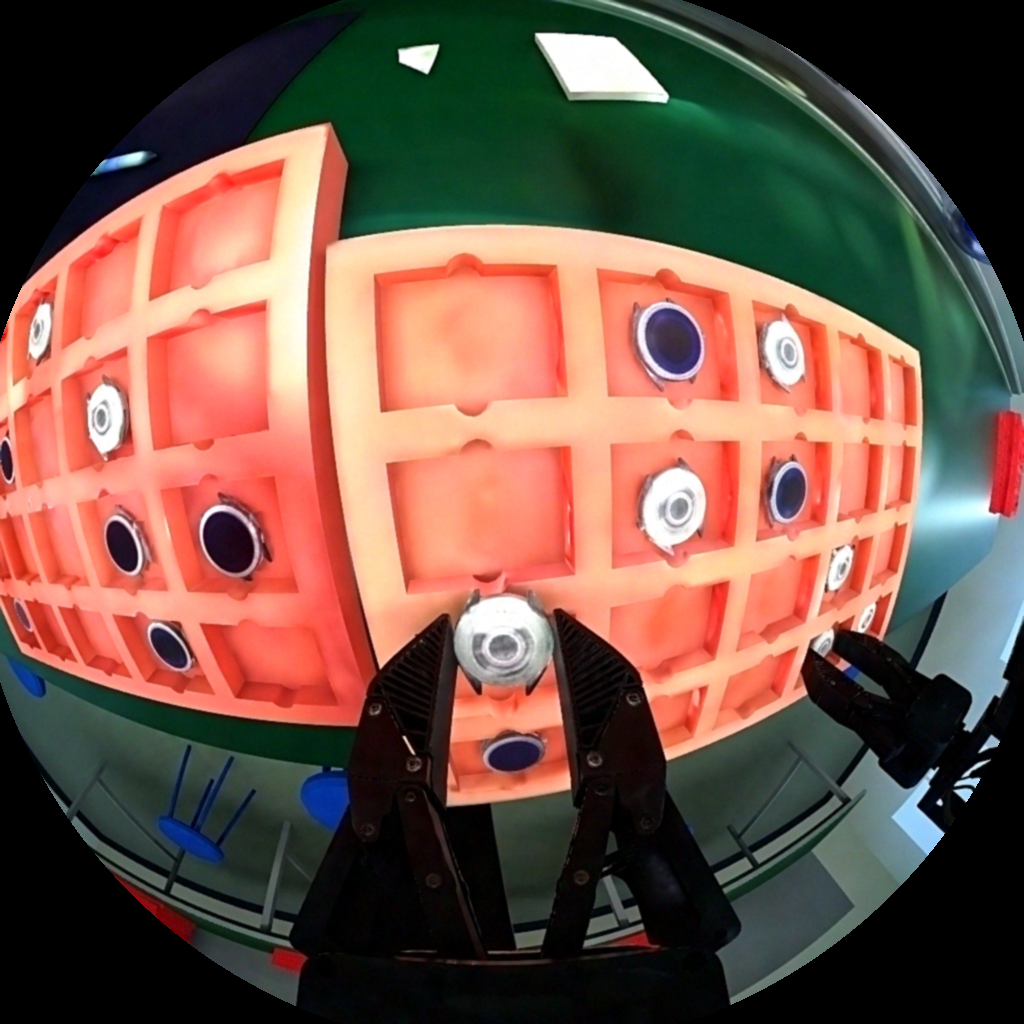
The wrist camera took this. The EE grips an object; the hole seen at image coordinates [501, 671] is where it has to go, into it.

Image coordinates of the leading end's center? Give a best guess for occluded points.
[503, 638]

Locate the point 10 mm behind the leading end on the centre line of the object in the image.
[503, 647]

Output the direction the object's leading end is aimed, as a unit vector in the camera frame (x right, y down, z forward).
[-0.01, -0.06, 1.00]

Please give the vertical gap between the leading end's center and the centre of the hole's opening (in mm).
18

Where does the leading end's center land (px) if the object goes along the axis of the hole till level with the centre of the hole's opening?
[498, 617]

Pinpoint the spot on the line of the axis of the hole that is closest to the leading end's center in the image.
[506, 694]

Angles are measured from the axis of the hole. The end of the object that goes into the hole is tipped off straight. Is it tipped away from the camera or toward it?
away

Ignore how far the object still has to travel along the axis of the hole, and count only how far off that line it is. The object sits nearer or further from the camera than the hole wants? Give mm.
Nearer, 33 mm.

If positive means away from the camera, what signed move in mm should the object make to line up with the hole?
+33 mm

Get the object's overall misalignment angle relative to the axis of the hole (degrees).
14
